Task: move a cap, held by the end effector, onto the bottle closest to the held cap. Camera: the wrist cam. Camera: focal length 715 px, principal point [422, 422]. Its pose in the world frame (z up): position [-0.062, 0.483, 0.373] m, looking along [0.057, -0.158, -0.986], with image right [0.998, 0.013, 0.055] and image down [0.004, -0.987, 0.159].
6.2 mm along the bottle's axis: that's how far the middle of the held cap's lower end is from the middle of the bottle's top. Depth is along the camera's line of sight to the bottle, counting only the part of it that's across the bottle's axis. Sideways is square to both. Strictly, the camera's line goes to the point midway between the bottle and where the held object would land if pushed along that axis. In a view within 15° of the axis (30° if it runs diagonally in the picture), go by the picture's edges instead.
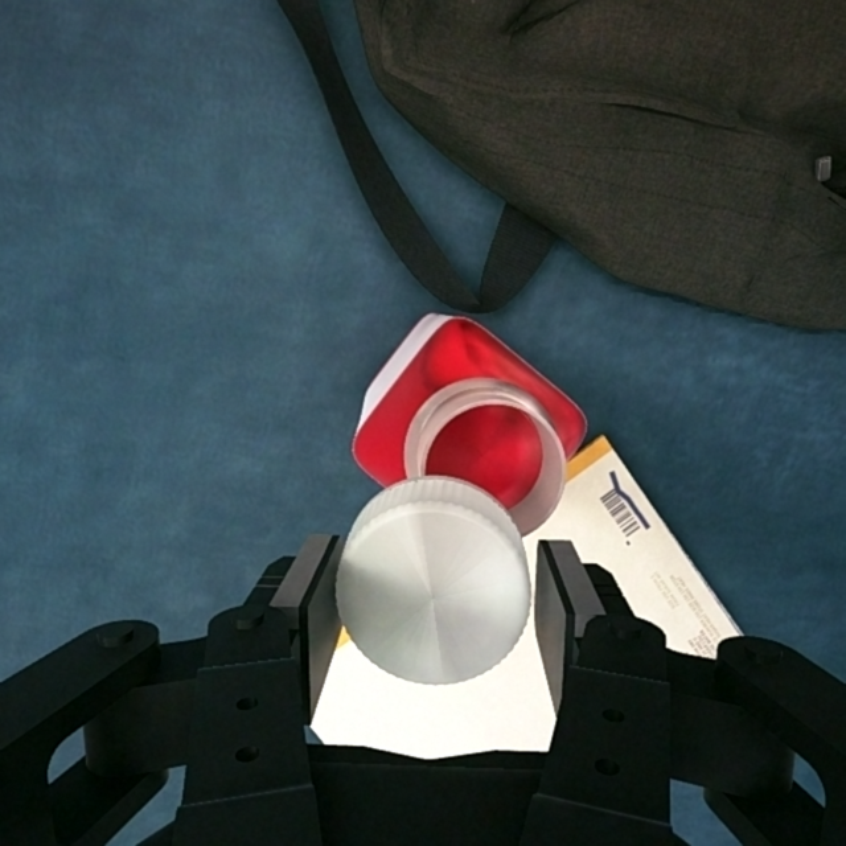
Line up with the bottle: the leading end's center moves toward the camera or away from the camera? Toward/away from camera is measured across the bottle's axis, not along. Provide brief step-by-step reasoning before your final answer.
Leading end at [435, 562], bottle at [494, 473]
Gap along the axis ≈ 6.2 mm
Pushed straight on, it lands at [433, 553]
Its miss has a component of 52.3 px away from the camera
Scale that way ≈ 4.12 px/mm
Offset = 52.3 / 4.12 = 12.7 mm
Final answer: Toward
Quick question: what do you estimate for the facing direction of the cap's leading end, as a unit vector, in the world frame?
[0.10, 0.04, -0.99]
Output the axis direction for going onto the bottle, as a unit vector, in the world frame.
[0.00, 0.00, -1.00]
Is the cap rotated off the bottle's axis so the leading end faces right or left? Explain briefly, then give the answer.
Leading end at [435, 562]
10 mm back along its center line: [434, 580]
If it were straight, that would be at [439, 578]
The difference has a component of 5.1 px left
At about 4.7 px/mm, that's 5.1 / 4.7 = 1.1 mm
Its rear end leans asin(1.1 / 10) = 6° that way, so its leading end points right
Final answer: Right
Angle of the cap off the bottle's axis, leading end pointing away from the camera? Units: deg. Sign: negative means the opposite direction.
0
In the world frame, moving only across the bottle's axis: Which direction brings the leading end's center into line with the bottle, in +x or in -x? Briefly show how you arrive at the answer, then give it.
Move right ≈ 19.9 mm, along [0.93, 0.37, 0.00]
Move away from the camera ≈ -12.7 mm, along [0.37, -0.93, 0.00]
x: 19.9 × 0.93 + -12.7 × 0.37 = 13.8 mm
Final answer: +x
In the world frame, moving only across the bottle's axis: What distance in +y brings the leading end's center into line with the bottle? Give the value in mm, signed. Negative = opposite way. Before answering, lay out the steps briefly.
Move right ≈ 19.9 mm, along [0.93, 0.37, 0.00]
Move away from the camera ≈ -12.7 mm, along [0.37, -0.93, 0.00]
y: 19.9 × 0.37 + -12.7 × -0.93 = 19.2 mm
Final answer: 19.2
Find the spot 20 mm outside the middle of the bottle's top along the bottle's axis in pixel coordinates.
[509, 495]
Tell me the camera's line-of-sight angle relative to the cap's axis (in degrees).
23°
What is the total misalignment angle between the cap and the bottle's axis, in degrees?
6°
